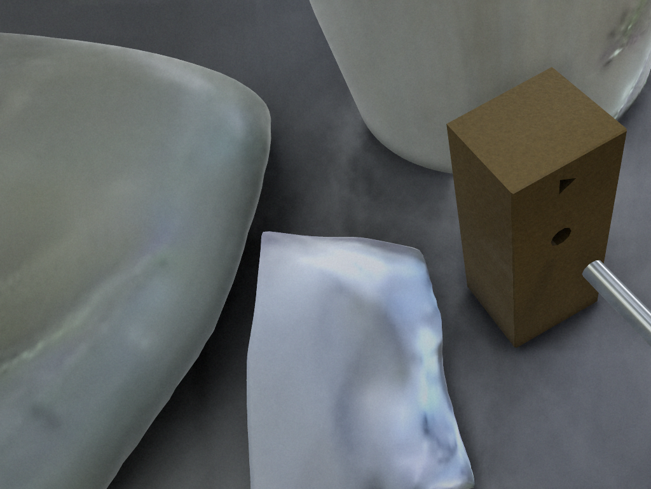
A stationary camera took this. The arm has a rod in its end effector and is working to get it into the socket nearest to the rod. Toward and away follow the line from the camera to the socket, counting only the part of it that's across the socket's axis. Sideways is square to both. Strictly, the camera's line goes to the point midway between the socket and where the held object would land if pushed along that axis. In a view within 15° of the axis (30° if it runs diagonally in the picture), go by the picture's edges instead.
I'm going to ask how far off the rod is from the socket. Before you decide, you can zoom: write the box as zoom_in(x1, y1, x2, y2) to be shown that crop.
zoom_in(481, 190, 651, 360)
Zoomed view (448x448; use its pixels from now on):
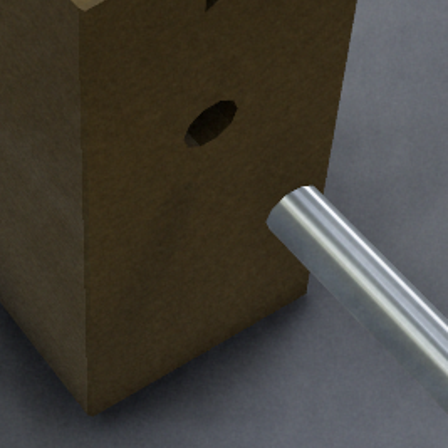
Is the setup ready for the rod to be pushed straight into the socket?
Yes. It's lined up and straight, so guide it straight in.
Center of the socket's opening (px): [210, 123]
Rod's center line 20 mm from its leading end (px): [440, 360]
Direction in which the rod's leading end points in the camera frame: [-0.43, -0.66, 0.62]
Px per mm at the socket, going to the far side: 4.5
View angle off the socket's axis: 64 degrees
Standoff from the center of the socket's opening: 11.9 mm
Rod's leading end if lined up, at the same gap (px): [289, 206]
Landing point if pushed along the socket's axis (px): [212, 124]
